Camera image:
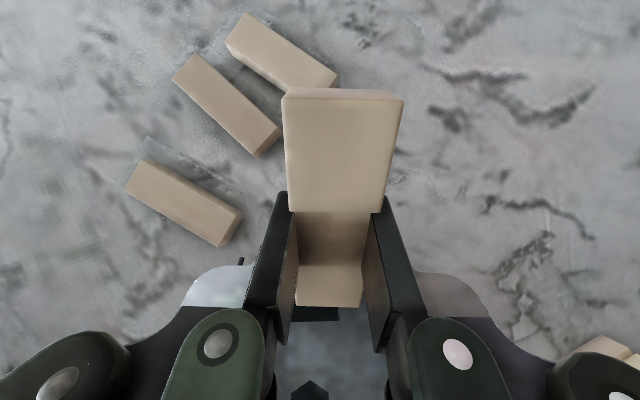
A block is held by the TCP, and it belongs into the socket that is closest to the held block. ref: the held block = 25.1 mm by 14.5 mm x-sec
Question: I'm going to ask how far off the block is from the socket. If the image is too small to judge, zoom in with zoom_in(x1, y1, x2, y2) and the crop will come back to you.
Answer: zoom_in(150, 0, 540, 390)
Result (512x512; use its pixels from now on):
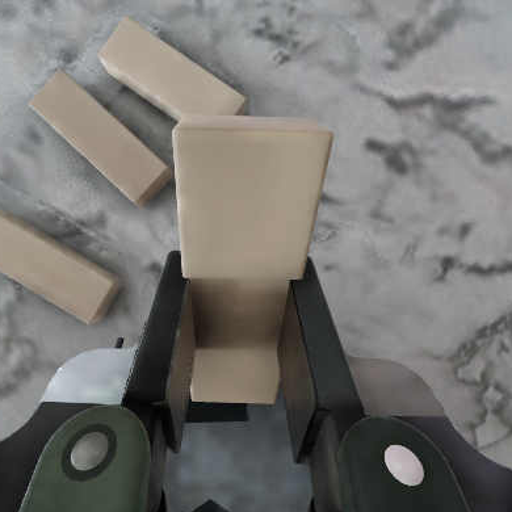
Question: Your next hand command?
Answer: Swing the block's back end 4° left and 4° away from the camera, pivoting on its leading end. Shift the block 7 mm left and 7 mm away from the camera. Then slide it straight in.
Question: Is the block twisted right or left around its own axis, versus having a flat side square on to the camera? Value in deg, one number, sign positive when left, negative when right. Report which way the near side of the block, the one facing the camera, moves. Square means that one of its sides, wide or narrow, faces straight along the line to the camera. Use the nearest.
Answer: -4
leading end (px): (233, 381)
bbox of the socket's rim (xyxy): [174, 382, 250, 423]
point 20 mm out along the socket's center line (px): (209, 364)
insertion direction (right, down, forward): [0.05, 0.86, 0.51]
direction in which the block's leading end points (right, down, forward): [-0.02, 0.82, 0.57]
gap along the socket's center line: 19 mm
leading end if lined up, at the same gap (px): (209, 367)
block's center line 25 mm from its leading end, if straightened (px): (230, 322)
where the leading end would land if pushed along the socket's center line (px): (234, 417)
